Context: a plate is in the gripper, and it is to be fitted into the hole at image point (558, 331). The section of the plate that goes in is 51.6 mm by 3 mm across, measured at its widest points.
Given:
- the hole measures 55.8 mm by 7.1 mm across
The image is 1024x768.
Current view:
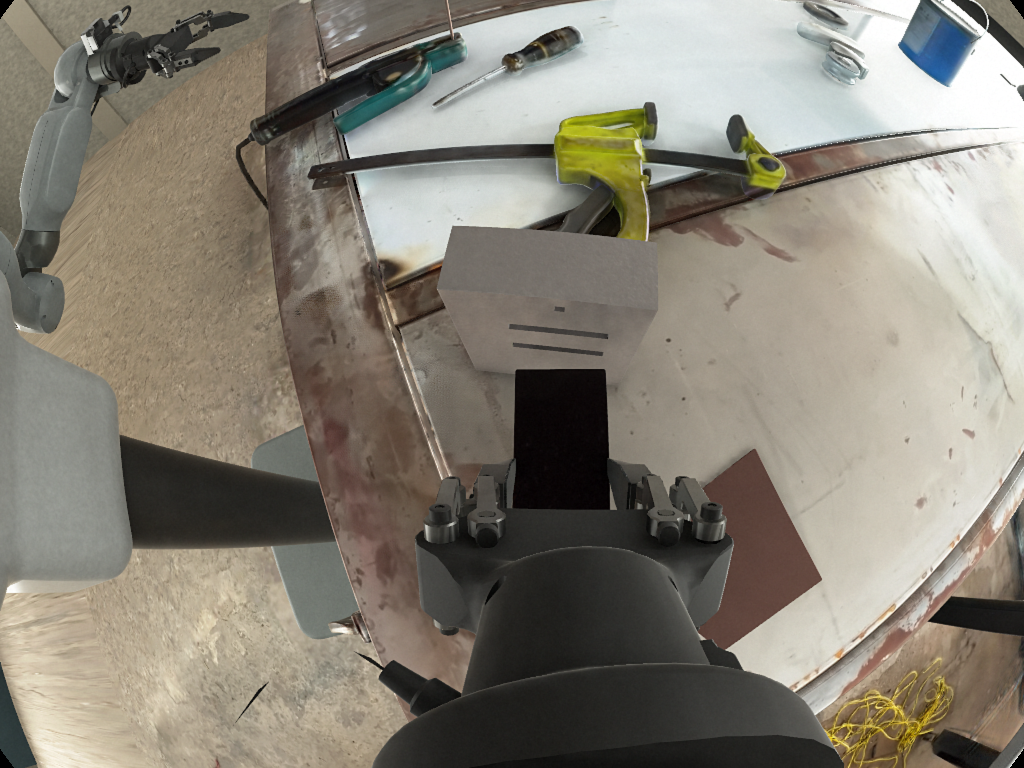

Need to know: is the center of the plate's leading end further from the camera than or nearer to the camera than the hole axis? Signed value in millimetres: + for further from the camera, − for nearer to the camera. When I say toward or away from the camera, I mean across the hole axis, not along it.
+16

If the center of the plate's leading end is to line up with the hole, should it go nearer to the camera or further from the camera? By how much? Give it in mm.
Nearer, 16 mm

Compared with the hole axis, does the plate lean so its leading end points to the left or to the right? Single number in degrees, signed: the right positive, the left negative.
-7
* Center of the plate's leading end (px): (560, 369)
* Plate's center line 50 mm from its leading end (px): (561, 457)
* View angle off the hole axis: 66°
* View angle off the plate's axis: 70°
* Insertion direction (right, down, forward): [0.14, -0.95, 0.28]
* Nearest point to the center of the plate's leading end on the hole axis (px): (555, 359)
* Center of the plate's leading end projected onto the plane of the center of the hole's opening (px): (563, 343)
